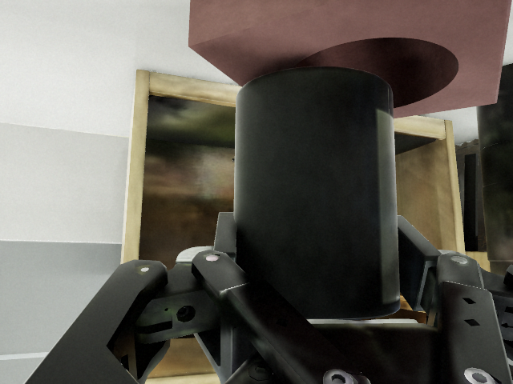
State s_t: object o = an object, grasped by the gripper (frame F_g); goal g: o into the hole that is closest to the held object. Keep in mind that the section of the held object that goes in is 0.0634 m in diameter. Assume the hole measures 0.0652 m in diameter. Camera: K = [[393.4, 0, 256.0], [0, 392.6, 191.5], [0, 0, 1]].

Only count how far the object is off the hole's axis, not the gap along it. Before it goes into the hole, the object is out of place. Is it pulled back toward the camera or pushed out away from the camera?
Pushed out
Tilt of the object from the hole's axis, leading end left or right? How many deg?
Right, 1°
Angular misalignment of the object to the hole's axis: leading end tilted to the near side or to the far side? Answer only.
Near side
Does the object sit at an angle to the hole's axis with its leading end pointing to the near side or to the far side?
Near side
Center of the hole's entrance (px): (366,83)
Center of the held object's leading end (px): (312,95)
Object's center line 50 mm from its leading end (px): (312,216)
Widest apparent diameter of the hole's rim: 175 px
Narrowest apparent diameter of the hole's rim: 73 px
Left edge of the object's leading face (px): (239,99)
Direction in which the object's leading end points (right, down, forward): [0.01, -1.00, 0.09]
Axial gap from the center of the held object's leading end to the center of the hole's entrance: 2.5 mm
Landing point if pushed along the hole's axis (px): (312,89)
